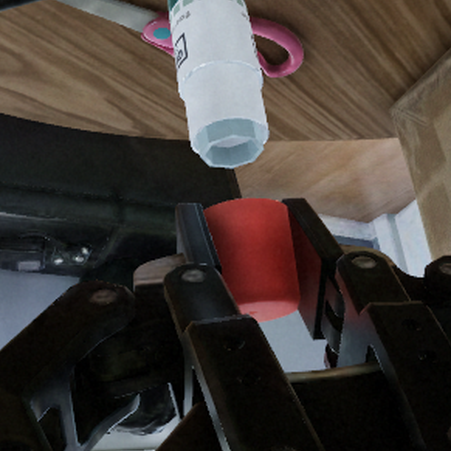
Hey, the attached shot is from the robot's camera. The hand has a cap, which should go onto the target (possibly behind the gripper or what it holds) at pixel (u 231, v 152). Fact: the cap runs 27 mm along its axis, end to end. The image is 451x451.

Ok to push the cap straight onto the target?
No. Move the cap 3.9 mm to the far side. Then slide it straight on.
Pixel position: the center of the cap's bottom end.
[241, 218]
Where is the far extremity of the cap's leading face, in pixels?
[243, 235]
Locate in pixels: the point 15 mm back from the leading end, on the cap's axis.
[248, 270]
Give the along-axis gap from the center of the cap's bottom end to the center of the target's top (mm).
22.9
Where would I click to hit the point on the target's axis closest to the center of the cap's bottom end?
[242, 223]
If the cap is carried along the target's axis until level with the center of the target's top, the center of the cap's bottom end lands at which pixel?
[230, 145]
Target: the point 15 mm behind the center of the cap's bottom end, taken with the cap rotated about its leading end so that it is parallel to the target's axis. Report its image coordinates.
[248, 270]
